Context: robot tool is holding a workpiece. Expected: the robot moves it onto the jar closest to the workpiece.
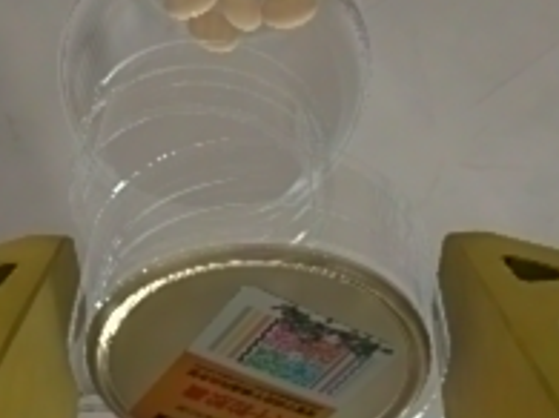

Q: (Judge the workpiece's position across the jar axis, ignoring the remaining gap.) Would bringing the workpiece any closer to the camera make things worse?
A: Yes
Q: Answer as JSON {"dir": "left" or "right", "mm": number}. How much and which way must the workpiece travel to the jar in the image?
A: {"dir": "left", "mm": 8.0}
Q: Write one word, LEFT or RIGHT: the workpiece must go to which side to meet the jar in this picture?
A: LEFT
